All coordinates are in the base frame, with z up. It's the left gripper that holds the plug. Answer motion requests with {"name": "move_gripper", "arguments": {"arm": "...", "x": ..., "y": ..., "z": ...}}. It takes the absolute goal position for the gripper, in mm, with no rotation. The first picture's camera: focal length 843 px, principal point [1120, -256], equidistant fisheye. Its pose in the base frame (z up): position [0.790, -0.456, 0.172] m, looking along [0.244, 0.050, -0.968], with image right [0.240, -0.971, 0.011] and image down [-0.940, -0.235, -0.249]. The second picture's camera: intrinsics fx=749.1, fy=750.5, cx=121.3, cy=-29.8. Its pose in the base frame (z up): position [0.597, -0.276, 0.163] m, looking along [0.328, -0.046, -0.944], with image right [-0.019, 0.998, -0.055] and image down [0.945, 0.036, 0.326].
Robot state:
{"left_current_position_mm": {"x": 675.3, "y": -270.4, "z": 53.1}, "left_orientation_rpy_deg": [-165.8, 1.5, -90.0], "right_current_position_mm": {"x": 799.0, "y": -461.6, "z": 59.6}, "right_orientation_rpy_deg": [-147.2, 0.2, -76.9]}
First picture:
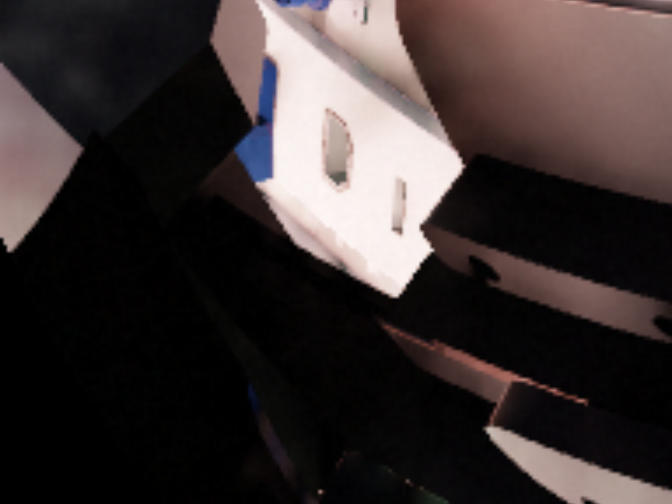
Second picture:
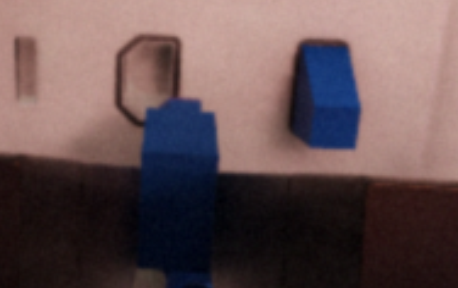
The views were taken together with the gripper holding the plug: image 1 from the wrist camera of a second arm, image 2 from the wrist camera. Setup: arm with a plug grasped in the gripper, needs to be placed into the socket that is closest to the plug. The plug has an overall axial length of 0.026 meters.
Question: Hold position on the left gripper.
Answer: {"name": "move_gripper", "arguments": {"arm": "left", "x": 675.3, "y": -270.4, "z": 53.1}}
